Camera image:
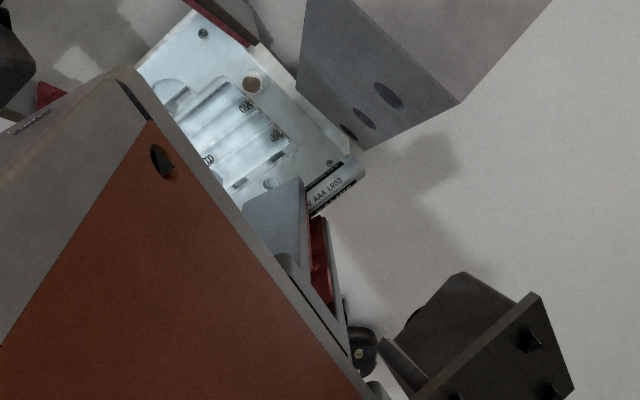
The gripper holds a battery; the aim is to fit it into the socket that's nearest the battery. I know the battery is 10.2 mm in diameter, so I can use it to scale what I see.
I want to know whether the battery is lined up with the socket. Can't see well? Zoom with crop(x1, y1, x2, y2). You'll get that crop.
crop(260, 70, 450, 260)
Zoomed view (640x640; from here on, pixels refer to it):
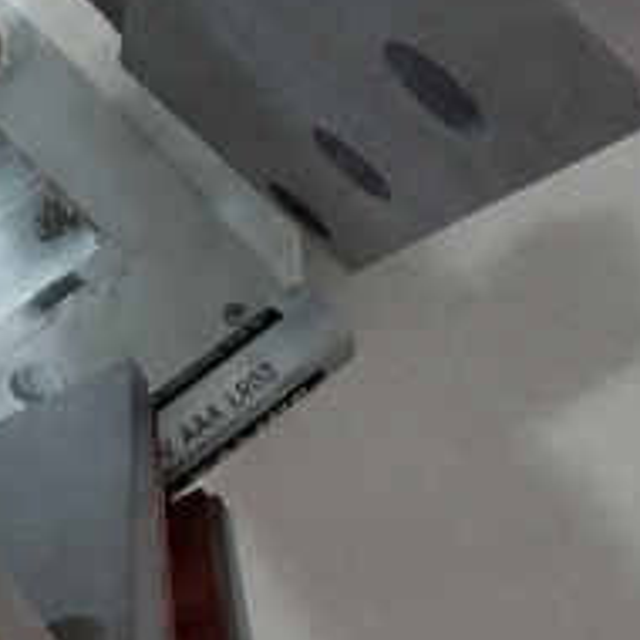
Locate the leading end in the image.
(329, 317)
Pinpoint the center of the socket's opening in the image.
(351, 164)
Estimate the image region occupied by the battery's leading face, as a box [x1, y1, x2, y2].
[298, 278, 360, 356]
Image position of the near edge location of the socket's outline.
(359, 154)
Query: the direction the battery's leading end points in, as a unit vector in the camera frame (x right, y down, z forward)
[0.78, -0.60, 0.19]
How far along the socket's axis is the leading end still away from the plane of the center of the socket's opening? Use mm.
12.3 mm
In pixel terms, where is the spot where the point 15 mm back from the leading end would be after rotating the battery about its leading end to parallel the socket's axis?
(235, 422)
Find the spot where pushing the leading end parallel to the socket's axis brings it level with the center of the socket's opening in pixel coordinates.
(405, 232)
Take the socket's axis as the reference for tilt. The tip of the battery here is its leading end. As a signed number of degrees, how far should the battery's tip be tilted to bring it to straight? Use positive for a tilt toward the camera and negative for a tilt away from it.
+9°
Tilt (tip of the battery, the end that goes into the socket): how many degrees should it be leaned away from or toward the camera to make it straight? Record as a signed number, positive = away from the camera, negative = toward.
-9°
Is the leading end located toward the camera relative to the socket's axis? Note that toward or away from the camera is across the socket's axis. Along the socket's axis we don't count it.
No
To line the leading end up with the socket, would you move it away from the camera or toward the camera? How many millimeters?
6.7 mm toward
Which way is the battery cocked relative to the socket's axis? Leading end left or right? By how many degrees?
11° right
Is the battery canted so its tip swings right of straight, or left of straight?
Right
